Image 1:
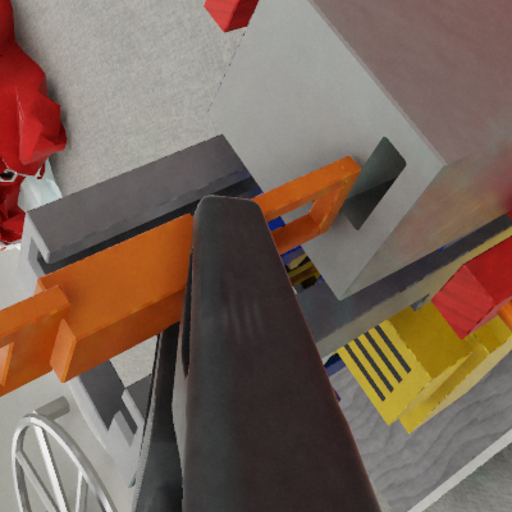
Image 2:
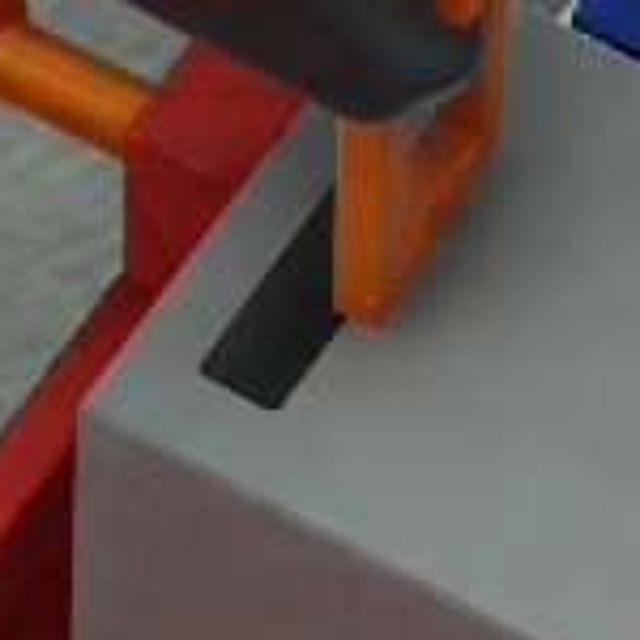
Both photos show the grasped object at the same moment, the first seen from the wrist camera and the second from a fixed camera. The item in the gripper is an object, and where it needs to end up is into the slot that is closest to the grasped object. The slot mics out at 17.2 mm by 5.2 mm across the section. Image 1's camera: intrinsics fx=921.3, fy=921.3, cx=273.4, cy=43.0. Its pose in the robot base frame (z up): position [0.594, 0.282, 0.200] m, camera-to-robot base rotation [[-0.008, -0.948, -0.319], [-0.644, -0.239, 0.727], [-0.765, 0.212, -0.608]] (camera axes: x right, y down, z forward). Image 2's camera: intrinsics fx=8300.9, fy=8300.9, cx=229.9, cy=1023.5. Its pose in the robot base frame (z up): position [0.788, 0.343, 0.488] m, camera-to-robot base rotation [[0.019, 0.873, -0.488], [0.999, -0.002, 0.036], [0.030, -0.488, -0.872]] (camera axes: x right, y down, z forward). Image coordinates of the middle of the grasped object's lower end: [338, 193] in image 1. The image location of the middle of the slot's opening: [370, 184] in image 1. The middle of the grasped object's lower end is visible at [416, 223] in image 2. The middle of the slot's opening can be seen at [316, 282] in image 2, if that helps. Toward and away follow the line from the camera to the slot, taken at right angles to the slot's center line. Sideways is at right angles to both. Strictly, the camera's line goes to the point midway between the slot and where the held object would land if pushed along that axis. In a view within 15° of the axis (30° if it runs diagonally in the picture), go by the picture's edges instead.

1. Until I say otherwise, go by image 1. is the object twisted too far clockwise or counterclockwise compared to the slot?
counterclockwise

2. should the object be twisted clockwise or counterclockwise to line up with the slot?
clockwise

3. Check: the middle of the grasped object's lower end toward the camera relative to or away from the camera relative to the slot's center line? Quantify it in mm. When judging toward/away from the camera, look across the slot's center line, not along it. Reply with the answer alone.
Away, 6.3 mm

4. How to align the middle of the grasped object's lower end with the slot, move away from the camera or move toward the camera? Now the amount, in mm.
Toward, 6.3 mm

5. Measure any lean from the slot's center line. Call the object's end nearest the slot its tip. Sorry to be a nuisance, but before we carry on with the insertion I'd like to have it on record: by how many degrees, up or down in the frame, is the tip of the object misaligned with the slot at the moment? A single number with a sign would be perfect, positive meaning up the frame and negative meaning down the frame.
+2°
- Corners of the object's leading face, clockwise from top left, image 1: [349, 153], [363, 168], [328, 231], [316, 216]
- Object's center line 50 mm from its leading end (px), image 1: [29, 341]
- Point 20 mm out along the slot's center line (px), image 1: [262, 232]
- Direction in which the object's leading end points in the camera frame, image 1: [0.75, -0.24, 0.62]
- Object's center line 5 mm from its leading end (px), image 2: [418, 168]
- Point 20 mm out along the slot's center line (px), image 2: [331, 65]
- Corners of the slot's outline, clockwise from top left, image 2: [356, 151], [438, 193], [276, 415], [193, 372]
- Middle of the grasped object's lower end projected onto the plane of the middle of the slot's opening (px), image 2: [415, 232]
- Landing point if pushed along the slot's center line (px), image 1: [343, 191]
